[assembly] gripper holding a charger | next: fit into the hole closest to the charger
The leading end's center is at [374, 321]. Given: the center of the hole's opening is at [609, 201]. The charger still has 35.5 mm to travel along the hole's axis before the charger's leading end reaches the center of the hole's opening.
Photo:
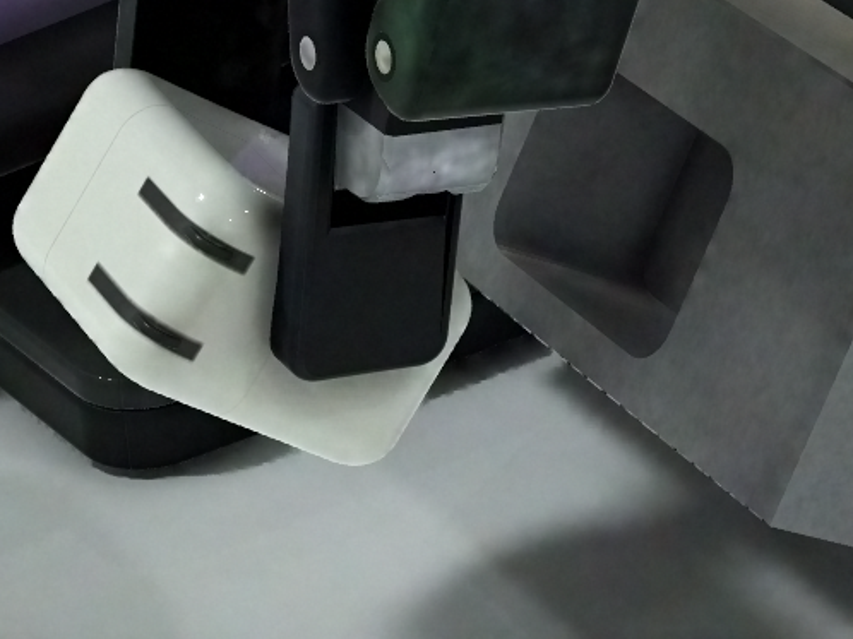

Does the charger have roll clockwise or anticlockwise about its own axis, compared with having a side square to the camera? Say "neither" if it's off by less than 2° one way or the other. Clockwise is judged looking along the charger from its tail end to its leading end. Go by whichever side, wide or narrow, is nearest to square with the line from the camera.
Clockwise
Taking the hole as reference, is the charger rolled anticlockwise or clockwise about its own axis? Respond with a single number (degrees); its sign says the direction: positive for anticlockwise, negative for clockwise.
-4
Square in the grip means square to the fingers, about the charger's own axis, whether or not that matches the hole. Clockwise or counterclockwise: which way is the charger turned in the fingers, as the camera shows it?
clockwise
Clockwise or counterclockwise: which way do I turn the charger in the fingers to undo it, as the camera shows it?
counterclockwise
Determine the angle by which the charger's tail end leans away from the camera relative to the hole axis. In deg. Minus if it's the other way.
-2
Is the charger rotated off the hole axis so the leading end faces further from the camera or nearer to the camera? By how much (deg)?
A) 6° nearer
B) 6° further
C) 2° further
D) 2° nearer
C
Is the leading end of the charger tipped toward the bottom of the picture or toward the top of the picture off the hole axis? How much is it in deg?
7° down
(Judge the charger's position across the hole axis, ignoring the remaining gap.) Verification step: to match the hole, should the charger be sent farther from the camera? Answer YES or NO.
YES
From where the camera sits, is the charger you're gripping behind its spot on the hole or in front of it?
In front
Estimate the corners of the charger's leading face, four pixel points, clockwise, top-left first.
[360, 177], [489, 306], [389, 472], [265, 336]
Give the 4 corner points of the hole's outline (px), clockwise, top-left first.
[568, 38], [745, 160], [652, 372], [482, 239]
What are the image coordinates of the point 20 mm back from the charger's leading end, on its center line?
[256, 272]
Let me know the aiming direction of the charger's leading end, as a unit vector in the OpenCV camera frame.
[0.74, 0.34, 0.58]
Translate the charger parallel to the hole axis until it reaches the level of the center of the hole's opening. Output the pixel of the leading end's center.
[587, 377]
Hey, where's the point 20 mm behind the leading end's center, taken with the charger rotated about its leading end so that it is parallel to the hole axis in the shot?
[248, 288]
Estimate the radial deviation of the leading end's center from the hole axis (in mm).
24.3
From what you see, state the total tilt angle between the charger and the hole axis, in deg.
7
